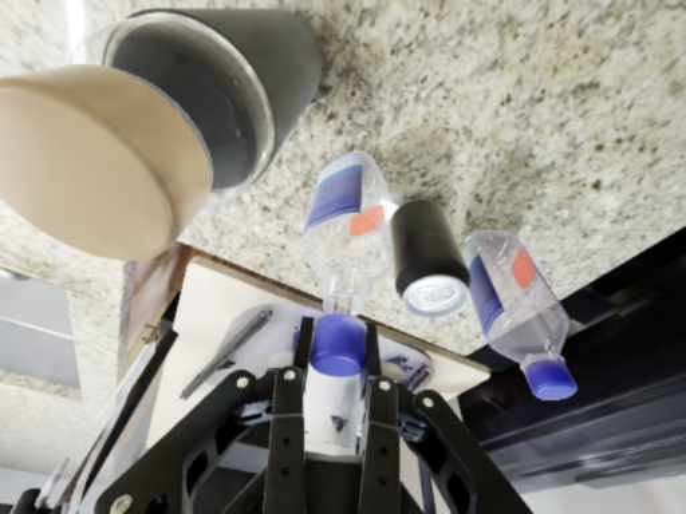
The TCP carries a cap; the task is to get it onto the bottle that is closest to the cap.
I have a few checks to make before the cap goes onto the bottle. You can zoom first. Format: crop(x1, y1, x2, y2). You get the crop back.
crop(260, 270, 400, 410)
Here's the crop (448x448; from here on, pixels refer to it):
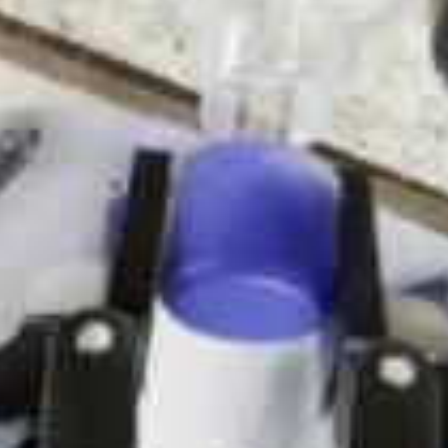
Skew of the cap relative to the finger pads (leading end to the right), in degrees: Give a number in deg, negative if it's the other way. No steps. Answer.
1
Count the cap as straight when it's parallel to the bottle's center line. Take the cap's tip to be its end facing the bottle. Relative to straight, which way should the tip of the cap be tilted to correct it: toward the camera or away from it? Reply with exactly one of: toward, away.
away
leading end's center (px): (256, 185)
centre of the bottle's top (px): (264, 115)
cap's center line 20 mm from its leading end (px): (246, 293)
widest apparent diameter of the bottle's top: 129 px
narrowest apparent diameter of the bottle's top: 84 px
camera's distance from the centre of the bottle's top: 18.1 cm
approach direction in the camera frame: [0.07, -0.65, 0.75]
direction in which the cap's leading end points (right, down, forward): [0.08, -0.72, 0.69]
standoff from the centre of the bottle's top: 16.6 mm
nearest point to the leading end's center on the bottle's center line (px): (257, 187)
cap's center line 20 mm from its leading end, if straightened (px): (247, 288)
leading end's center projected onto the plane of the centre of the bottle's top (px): (263, 112)
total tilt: 5°
